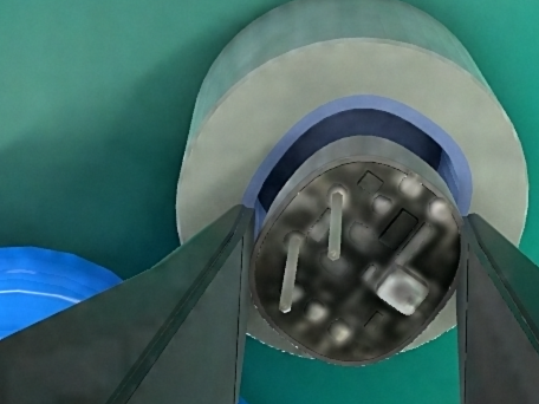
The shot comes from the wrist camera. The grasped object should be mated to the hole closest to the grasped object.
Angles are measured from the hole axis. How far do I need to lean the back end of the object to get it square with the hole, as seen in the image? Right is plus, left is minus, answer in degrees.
4°
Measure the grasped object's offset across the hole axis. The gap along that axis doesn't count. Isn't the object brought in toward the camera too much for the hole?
No
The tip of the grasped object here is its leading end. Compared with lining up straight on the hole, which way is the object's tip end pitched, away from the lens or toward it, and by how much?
Away from the lens, 5°
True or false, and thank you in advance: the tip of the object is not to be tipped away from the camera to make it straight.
True
